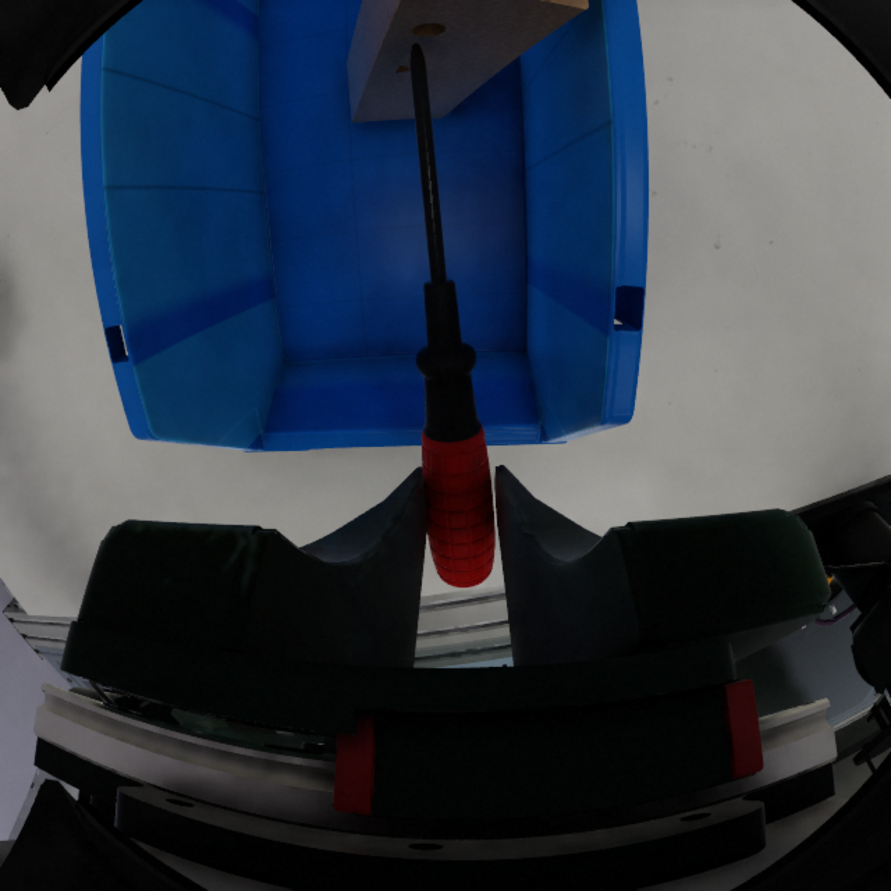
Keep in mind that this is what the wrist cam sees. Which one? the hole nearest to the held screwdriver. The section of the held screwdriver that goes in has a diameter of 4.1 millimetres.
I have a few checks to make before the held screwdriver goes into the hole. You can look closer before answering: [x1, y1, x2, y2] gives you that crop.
[360, 0, 520, 160]
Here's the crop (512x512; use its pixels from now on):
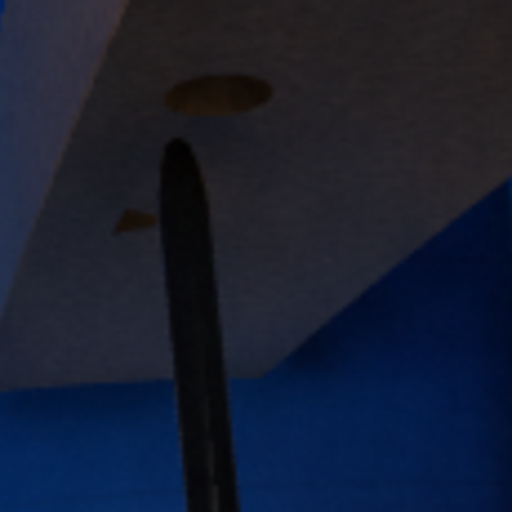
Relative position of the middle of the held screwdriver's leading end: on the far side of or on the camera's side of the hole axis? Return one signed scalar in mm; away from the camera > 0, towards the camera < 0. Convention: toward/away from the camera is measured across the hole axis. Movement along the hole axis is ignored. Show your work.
Leading end at (176, 140), hole at (218, 95)
Gap along the axis ≈ 2.1 mm
Pushed straight in, it lands at (174, 118)
Its miss has a component of 18.8 px away from the camera
Scale that way ≈ 4.78 px/mm
Offset = 18.8 / 4.78 = 3.9 mm
Final answer: 3.9
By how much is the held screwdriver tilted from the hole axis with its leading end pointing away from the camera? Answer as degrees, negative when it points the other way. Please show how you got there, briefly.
If it were straight, the held screwdriver would be seen about 67° from end-on
It's seen about 68° from end-on
Its back end leans 68 - 67 = 1° away from the camera, so its leading end points towards the camera
Final answer: -1
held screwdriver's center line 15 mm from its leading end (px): (193, 305)
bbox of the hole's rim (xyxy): [162, 74, 273, 116]
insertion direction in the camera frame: [-0.08, -0.89, -0.45]
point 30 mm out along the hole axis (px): (251, 442)
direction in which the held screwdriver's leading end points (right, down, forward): [-0.09, -0.87, -0.48]
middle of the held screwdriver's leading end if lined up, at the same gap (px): (220, 118)
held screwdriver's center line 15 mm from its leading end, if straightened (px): (192, 304)
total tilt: 2 deg
